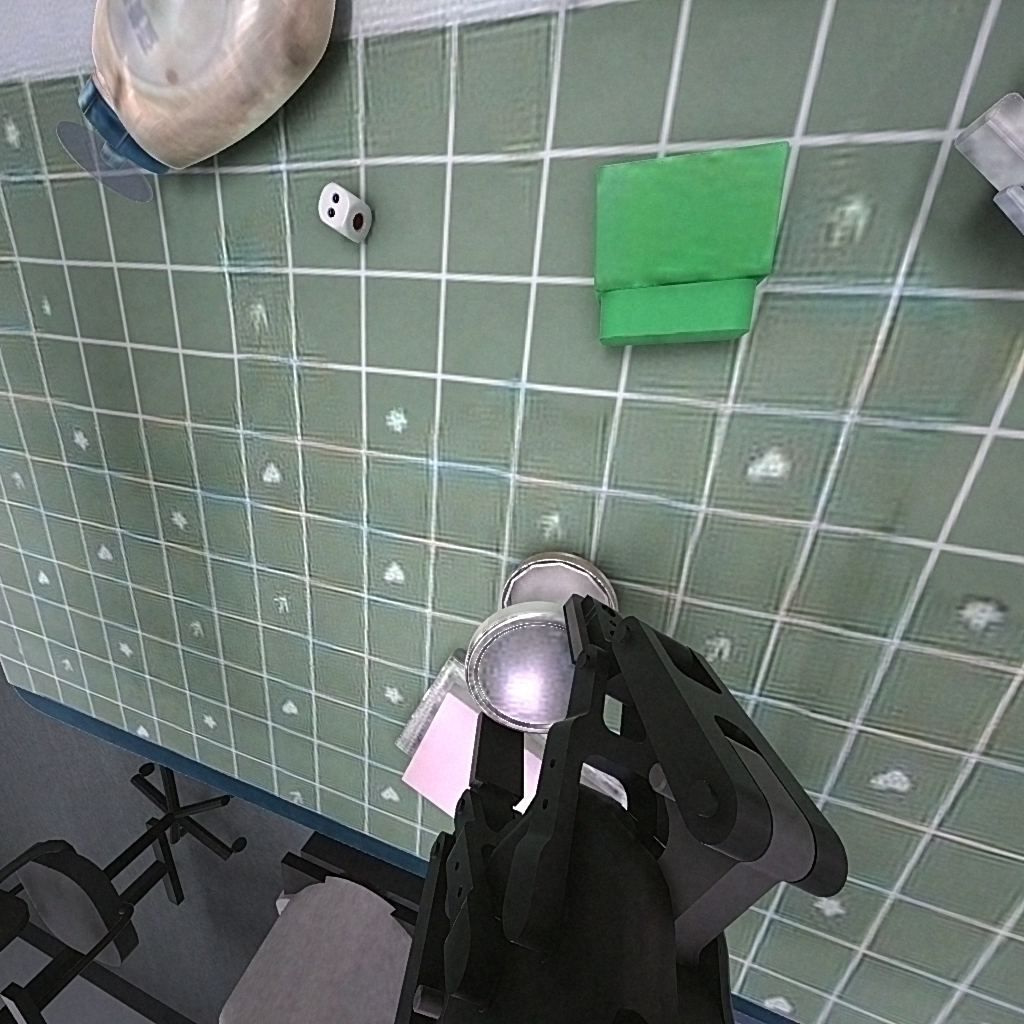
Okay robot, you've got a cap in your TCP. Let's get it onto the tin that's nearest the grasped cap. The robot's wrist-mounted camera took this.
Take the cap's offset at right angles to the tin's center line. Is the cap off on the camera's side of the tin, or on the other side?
the other side
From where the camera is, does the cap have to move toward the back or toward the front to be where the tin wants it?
front
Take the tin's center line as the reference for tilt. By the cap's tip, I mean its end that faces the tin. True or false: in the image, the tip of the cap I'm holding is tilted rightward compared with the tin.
False
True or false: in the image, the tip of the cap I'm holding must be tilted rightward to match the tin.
True
